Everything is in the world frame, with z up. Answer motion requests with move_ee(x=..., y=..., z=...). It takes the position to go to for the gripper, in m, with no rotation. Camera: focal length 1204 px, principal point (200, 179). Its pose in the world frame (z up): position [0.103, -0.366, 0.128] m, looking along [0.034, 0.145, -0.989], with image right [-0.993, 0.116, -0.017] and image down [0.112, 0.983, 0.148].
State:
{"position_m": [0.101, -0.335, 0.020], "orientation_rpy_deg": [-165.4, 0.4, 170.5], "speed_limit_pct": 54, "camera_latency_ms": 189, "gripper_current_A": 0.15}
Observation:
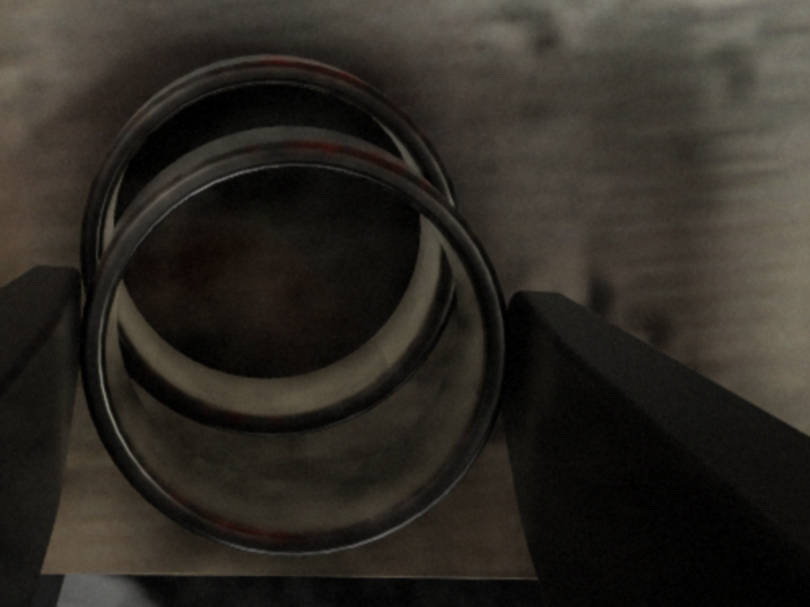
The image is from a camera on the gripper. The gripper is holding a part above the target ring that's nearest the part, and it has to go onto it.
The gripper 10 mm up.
move_ee(x=0.101, y=-0.335, z=0.030)
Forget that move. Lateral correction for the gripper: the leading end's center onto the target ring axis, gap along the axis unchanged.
move_ee(x=0.102, y=-0.341, z=0.020)
